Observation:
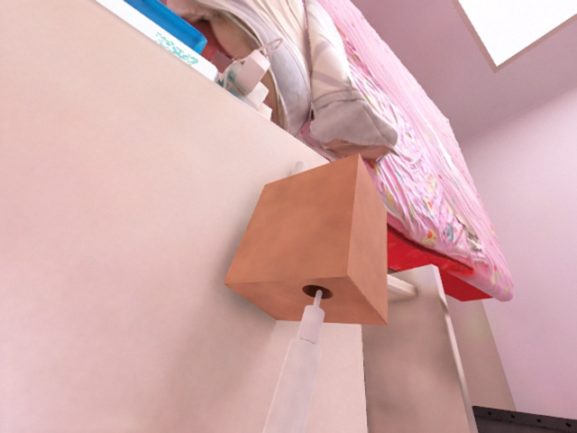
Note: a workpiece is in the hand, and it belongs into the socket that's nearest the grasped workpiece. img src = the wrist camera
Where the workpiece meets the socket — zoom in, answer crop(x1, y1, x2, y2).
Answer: crop(240, 190, 420, 370)
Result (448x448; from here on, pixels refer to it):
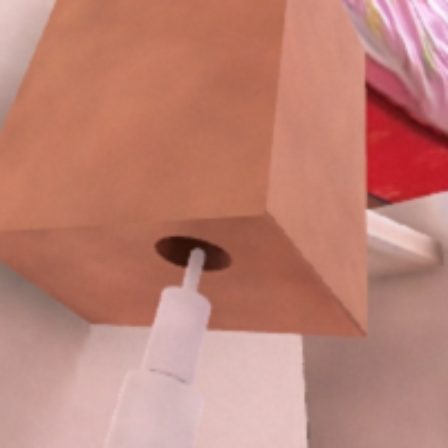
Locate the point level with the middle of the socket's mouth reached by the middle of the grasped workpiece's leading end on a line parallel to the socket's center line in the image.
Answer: [201, 239]
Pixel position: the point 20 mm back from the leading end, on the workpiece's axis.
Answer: [152, 432]
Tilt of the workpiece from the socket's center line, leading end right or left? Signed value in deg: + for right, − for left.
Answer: 5
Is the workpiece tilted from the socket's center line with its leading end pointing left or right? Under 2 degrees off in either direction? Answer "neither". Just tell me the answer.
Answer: Right
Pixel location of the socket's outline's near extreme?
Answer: [195, 238]
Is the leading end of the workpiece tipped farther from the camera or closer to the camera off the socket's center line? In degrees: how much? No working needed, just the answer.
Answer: Farther, 5 degrees
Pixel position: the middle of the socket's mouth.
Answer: [192, 254]
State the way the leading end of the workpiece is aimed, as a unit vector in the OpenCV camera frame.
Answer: [0.31, -0.69, 0.65]
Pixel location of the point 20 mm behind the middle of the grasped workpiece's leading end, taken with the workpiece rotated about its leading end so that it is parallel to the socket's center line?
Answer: [167, 441]
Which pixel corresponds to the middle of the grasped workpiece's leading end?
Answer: [199, 249]
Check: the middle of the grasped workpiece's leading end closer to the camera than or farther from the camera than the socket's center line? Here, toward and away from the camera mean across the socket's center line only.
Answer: Closer
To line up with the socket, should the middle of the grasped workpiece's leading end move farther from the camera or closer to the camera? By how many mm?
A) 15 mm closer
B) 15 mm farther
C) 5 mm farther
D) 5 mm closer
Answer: C
